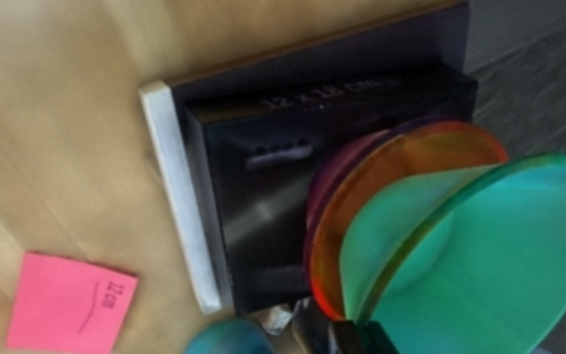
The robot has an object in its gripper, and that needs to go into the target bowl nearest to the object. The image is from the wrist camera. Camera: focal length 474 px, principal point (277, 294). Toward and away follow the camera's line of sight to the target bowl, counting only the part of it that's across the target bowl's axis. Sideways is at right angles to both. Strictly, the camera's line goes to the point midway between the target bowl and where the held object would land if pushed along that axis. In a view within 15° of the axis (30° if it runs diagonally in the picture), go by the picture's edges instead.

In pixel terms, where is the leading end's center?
(396, 239)
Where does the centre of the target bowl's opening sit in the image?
(415, 240)
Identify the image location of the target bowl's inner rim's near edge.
(354, 186)
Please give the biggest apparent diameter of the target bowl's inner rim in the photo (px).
226 px
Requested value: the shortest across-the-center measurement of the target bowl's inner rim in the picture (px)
141 px
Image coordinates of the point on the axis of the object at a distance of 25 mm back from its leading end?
(430, 266)
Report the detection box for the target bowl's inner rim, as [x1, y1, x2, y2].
[320, 132, 504, 324]
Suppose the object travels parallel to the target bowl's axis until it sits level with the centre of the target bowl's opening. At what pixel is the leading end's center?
(381, 226)
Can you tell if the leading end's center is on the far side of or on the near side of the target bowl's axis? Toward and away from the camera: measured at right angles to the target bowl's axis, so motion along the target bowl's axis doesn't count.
Near side
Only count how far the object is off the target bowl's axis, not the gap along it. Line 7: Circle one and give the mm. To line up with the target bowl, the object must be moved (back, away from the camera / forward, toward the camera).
Back, away from the camera, 26 mm
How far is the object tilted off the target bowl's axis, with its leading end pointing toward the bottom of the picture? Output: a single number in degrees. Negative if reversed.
3
